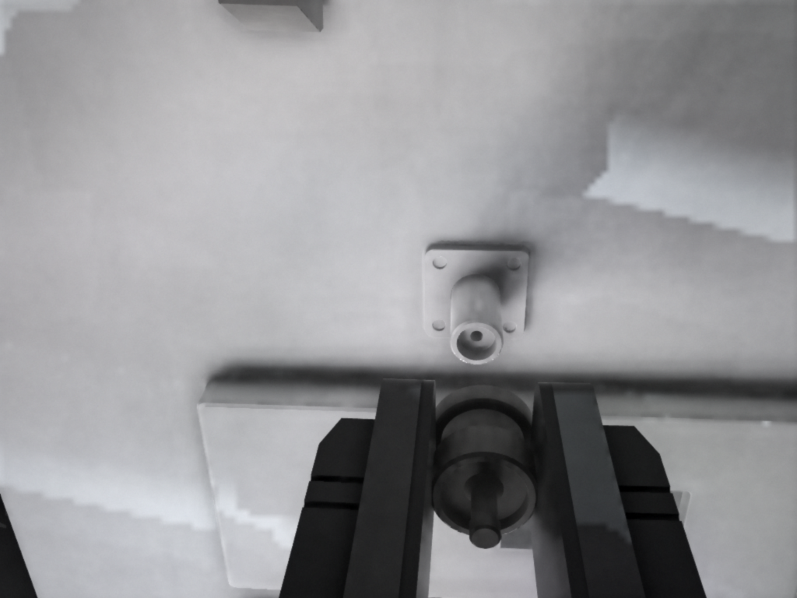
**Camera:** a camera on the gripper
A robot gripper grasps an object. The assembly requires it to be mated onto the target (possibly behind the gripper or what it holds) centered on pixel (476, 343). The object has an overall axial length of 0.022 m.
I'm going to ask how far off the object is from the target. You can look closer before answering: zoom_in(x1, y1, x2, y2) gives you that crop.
zoom_in(290, 258, 630, 598)
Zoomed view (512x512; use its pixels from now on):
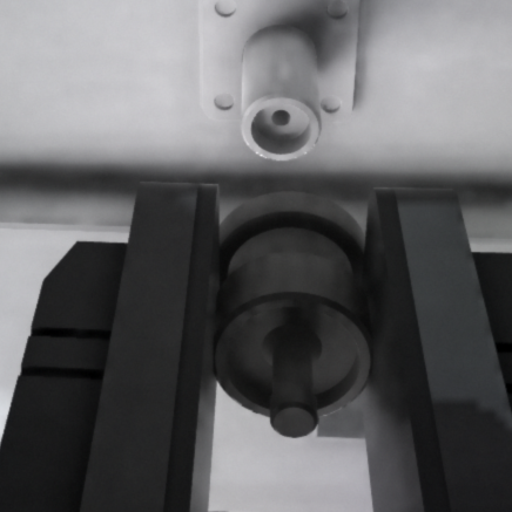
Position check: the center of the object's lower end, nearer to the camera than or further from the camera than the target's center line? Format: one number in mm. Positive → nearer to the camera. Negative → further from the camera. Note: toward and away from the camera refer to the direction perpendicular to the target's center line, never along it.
-4.3
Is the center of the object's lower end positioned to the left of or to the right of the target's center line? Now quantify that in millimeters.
Right, 0.5 mm
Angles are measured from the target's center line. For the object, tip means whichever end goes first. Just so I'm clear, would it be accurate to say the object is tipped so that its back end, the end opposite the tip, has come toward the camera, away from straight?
Yes
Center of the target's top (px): x=281, y=129
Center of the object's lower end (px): x=289, y=255
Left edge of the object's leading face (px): x=210, y=255
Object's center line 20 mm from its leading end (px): x=293, y=403
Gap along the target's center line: 15.0 mm
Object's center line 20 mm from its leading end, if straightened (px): x=294, y=415
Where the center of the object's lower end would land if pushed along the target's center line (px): x=286, y=163
